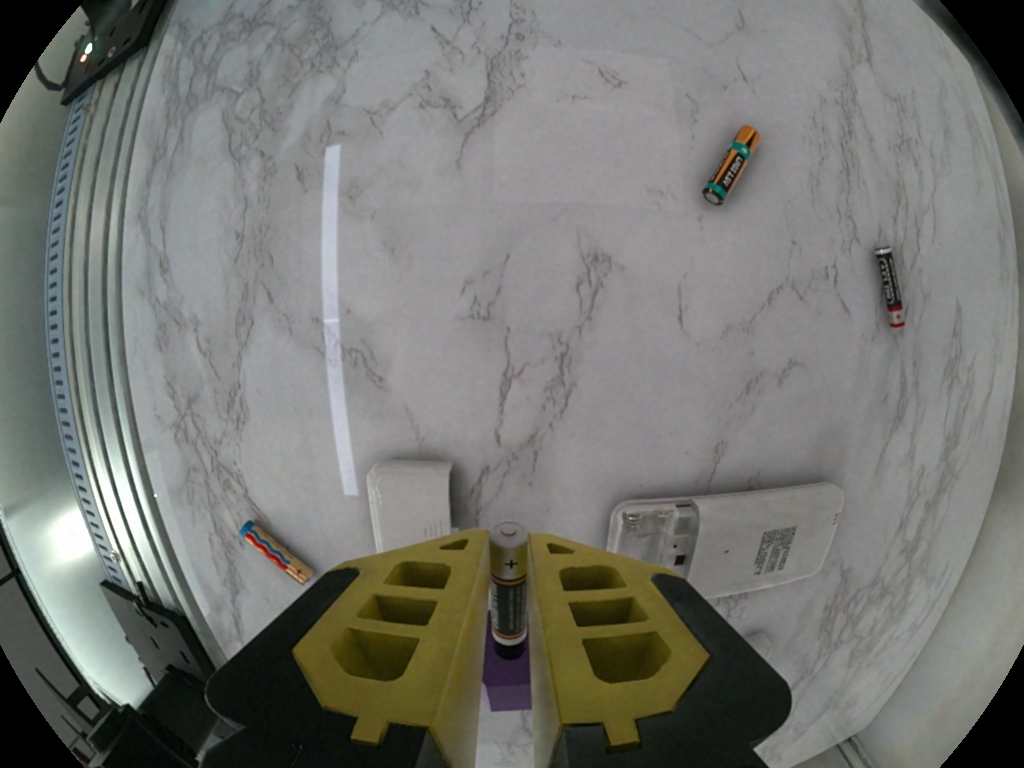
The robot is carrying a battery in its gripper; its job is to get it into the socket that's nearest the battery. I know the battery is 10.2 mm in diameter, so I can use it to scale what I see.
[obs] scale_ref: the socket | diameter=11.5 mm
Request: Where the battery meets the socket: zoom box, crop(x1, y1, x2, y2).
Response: crop(440, 560, 600, 720)
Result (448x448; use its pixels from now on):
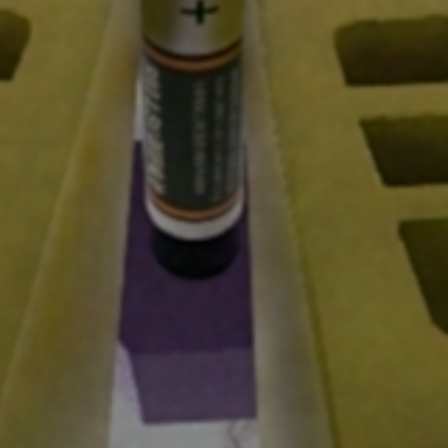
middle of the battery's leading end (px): (194, 203)
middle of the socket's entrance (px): (195, 239)
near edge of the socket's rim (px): (195, 280)
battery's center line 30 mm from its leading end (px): (193, 28)
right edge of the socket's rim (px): (241, 239)
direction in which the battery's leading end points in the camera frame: [0.00, 0.93, 0.36]
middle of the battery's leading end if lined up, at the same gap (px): (195, 176)
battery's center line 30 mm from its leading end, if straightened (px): (194, 78)
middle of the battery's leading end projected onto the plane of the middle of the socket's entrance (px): (194, 264)
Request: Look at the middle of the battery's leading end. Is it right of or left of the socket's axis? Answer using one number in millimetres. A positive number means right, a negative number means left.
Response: 0
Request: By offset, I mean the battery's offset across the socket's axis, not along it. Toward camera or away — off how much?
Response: 3 mm toward the camera.
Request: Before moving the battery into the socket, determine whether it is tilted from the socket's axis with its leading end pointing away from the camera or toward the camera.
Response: toward
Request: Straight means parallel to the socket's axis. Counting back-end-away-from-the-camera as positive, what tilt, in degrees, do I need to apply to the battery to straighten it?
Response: -11 degrees
